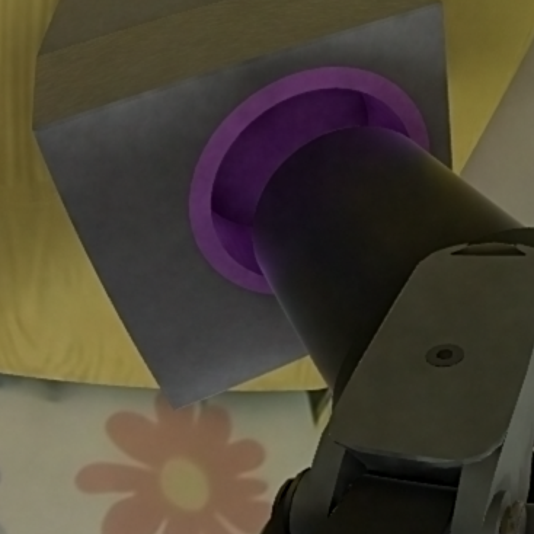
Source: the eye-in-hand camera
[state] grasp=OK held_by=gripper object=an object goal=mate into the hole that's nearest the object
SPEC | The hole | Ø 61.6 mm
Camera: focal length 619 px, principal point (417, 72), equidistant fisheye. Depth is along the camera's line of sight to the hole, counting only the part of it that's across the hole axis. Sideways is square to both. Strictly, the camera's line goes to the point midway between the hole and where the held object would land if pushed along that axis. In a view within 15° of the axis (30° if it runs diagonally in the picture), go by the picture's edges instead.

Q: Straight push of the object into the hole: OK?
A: Not yet. Swing the object's back end 5° to the far side, pivoting on its leading end. Move the object 7.9 mm to the near side. Then slide it straight in.
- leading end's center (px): (346, 216)
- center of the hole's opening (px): (318, 191)
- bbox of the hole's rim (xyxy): [210, 87, 413, 279]
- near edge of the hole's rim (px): (258, 115)
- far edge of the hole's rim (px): (367, 250)
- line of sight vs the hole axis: 39°
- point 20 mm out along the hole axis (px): (349, 229)
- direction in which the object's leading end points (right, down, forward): [-0.49, -0.28, 0.83]
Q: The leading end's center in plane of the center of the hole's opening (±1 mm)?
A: no
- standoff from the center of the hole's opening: 6.7 mm
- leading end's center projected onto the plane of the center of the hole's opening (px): (336, 203)
